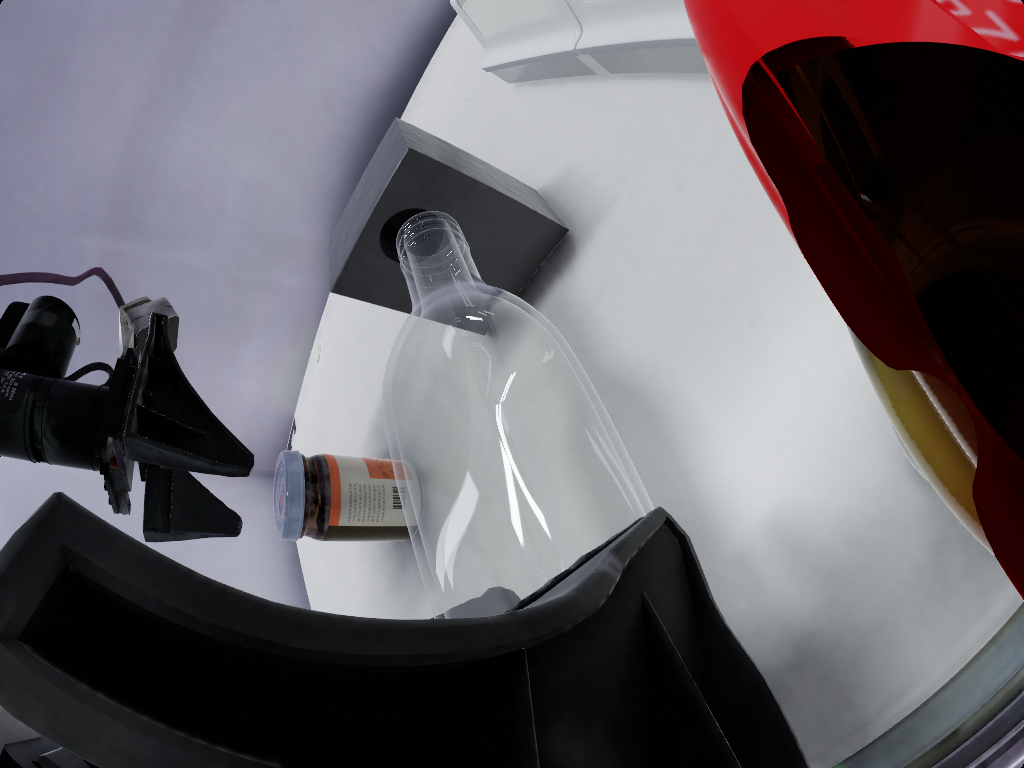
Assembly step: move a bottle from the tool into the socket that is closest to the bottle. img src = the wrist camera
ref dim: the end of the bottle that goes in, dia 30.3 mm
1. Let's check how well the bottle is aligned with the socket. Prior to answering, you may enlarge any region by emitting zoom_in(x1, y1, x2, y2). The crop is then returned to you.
zoom_in(300, 160, 600, 460)
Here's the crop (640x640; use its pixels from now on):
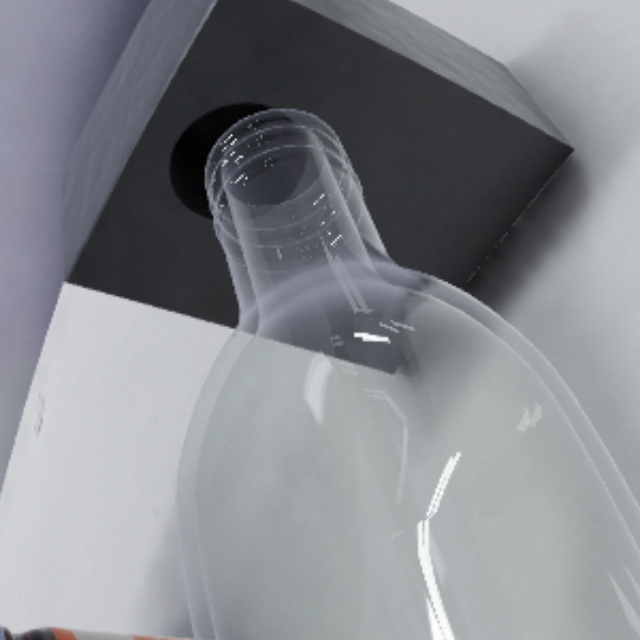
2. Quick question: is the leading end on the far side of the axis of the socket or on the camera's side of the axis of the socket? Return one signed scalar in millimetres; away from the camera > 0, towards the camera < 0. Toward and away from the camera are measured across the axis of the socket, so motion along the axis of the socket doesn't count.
-3.9
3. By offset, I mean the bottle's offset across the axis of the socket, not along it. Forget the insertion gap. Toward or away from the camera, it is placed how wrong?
Too much toward the camera
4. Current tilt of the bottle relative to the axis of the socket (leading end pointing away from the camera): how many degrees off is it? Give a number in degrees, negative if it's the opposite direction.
-5
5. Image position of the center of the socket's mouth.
(238, 164)
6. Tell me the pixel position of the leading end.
(272, 163)
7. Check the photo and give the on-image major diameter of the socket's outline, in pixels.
140 px
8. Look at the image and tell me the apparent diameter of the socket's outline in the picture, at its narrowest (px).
115 px
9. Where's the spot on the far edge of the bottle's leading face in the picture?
(288, 212)
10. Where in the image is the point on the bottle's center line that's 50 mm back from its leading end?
(330, 327)
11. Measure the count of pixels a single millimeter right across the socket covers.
4.5
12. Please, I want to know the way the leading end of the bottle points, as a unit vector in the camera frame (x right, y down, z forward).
[-0.33, -0.80, 0.51]
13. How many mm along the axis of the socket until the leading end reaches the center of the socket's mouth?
10.3 mm
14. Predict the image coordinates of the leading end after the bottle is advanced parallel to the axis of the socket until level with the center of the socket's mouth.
(264, 140)
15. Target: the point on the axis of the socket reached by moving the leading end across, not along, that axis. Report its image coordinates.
(245, 188)
